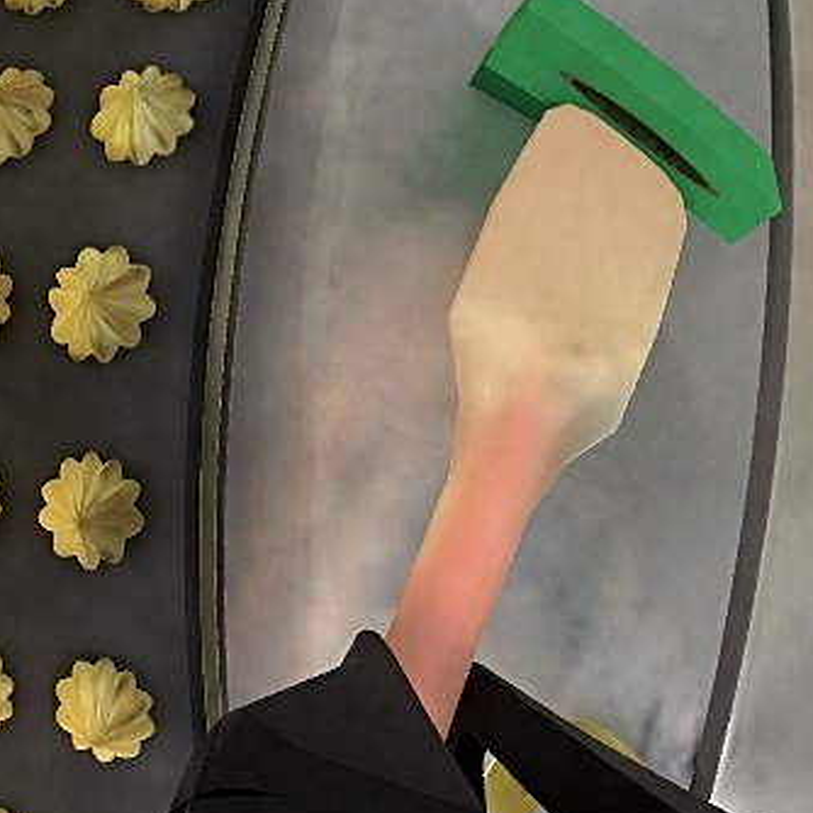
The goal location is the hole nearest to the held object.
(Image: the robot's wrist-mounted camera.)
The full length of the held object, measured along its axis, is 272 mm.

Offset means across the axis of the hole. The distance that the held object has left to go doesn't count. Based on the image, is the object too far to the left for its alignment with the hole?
Yes
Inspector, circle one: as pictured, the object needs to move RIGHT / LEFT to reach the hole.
Right
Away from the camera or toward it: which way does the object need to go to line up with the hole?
toward
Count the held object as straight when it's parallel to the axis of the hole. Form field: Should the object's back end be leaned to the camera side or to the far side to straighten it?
The back end should be leaned 5° to the camera side.
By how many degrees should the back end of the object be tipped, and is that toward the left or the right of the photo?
9°, toward the right.
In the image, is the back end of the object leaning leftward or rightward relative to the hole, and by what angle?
Leftward, 9°
